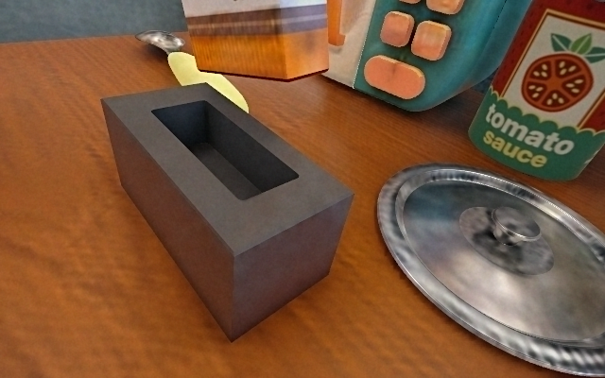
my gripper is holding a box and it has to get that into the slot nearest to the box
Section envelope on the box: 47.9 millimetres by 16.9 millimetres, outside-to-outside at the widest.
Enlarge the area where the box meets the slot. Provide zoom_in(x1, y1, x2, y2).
zoom_in(130, 0, 420, 290)
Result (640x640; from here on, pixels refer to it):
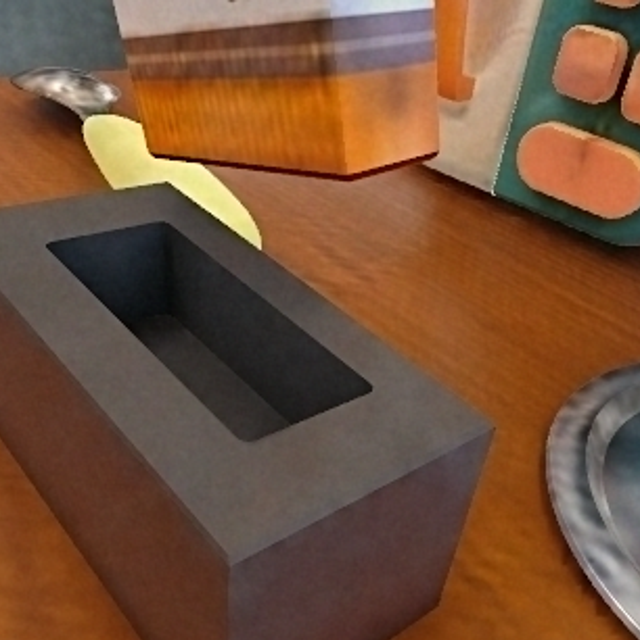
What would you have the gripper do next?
Tilt the box's rear end 11.8° to the right and 11.9° toward the viewer, pivoting on its lower end. Turn it 2.2° clockwise, as seen from its rear end. Shift the box 10 mm to the left and 22 mm toward the viewer. Then slide it straight in.
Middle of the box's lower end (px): [280, 159]
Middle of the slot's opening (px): [197, 310]
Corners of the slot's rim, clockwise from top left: [42, 243], [165, 220], [378, 389], [244, 445]
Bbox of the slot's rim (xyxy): [42, 220, 378, 445]
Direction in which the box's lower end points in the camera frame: [0.08, 0.87, 0.48]
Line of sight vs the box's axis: 81.3°
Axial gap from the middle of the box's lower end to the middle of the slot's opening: 13 mm
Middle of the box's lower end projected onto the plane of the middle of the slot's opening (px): [275, 239]
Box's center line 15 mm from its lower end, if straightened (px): [287, 46]
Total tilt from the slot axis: 16.7°
